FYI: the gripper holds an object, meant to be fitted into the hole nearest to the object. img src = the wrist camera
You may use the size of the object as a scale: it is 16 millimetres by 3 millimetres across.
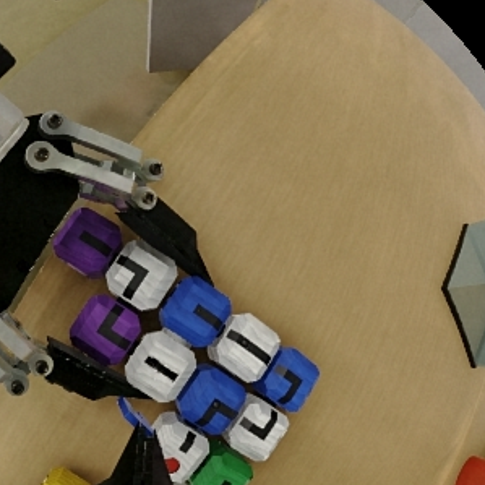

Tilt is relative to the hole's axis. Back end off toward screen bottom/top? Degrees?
Toward screen bottom, 4°

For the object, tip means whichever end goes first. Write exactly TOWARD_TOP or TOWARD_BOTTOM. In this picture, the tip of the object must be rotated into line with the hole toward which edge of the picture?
TOWARD_BOTTOM

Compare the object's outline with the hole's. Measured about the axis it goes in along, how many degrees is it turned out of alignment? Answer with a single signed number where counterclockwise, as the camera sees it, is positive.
-13 degrees

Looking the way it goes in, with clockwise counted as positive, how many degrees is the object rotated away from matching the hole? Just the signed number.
+13

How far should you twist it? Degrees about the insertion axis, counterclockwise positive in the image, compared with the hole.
+13

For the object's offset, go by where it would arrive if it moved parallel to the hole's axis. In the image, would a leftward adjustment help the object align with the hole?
No

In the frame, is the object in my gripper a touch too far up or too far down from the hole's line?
down

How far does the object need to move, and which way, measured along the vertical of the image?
16.0 mm toward the top

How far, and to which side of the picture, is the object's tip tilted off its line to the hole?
10° to the left

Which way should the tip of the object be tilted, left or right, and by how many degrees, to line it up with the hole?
Right, 10 degrees

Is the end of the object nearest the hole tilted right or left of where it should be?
left
